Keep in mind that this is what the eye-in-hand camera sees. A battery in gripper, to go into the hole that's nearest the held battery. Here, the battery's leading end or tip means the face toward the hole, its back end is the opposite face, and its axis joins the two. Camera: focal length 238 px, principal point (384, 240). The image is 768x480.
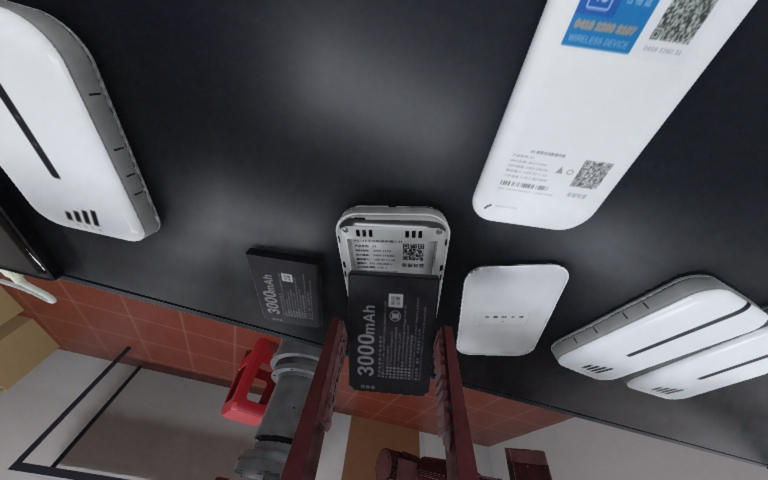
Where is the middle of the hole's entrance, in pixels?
(392, 287)
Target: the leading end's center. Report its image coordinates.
(391, 332)
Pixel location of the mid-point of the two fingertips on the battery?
(390, 332)
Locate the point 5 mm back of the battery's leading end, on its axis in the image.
(390, 337)
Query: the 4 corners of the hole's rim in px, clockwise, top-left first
(346, 238), (438, 240), (427, 325), (359, 321)
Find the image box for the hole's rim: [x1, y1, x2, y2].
[346, 238, 438, 325]
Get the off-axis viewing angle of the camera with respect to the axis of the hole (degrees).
49
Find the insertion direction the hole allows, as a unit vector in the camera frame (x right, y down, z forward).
[0.08, -0.61, 0.79]
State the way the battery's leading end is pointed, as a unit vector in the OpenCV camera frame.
[0.07, -0.24, 0.97]
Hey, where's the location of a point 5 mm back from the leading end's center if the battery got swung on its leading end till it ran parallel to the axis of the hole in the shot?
(390, 340)
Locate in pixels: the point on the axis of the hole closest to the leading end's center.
(389, 320)
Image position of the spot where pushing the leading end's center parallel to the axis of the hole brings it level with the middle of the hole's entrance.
(393, 299)
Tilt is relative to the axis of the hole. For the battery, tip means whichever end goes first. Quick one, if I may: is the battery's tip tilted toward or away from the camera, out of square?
Away
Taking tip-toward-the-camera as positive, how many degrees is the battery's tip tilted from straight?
-23 degrees
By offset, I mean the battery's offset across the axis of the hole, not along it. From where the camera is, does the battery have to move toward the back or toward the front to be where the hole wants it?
front
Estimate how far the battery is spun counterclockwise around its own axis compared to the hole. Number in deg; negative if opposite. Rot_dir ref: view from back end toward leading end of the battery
-2
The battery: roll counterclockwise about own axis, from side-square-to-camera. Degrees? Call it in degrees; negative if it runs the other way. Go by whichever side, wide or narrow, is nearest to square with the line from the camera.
1
